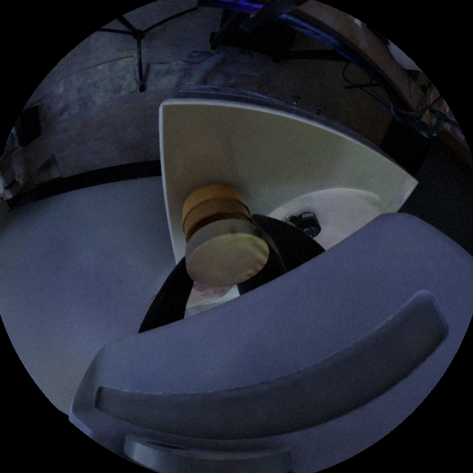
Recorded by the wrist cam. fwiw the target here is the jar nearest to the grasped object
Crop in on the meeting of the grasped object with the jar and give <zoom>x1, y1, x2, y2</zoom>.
<zoom>150, 170, 280, 300</zoom>
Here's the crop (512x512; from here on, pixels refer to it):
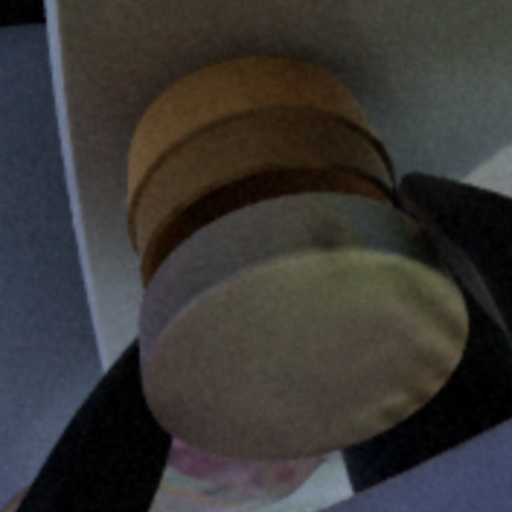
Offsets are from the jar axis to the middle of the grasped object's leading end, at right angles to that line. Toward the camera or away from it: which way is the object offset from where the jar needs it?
Away
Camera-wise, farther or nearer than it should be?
Farther
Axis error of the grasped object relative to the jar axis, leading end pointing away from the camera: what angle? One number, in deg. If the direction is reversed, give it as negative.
8
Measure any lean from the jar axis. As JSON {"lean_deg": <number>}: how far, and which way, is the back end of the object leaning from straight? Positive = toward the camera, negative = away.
{"lean_deg": 8}
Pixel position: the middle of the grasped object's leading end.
x=295, y=317
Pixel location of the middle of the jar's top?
x=277, y=262
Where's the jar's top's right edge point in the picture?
x=408, y=226
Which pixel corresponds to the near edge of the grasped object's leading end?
x=263, y=199
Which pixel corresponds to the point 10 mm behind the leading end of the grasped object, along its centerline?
x=305, y=350
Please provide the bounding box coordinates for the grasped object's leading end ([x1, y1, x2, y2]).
[137, 191, 442, 408]
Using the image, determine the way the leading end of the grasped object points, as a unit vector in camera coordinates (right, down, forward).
[-0.25, -0.68, 0.69]
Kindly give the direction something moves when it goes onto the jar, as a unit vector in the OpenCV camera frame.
[-0.26, -0.77, 0.59]
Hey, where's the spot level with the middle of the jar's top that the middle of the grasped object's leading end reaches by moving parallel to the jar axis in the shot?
x=281, y=267
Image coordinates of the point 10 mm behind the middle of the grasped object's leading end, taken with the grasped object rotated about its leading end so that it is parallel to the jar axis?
x=305, y=353
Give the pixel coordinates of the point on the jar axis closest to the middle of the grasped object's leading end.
x=290, y=311
